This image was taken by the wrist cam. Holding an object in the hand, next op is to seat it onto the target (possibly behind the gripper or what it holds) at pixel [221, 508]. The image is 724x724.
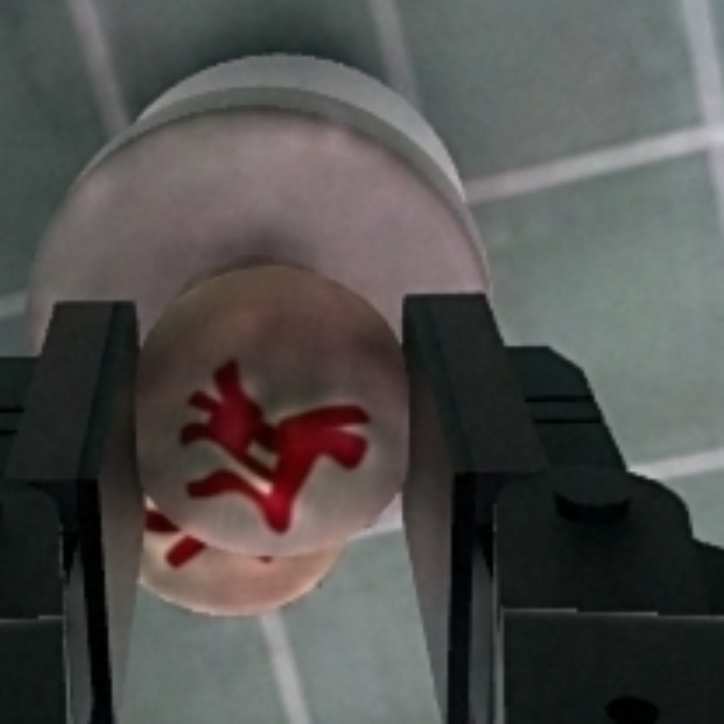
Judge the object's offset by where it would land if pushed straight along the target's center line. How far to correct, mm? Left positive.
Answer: 2.0 mm
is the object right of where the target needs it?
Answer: yes
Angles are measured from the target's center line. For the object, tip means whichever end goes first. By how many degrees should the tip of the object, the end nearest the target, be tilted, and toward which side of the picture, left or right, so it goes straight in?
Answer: 7° to the right
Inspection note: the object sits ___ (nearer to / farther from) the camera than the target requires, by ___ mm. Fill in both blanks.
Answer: Nearer to, 15.7 mm
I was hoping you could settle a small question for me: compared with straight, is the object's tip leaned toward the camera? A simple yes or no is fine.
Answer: Yes
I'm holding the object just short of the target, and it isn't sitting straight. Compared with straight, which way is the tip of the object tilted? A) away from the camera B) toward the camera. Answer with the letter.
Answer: B
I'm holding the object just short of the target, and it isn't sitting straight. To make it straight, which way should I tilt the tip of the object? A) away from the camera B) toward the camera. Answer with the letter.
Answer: A
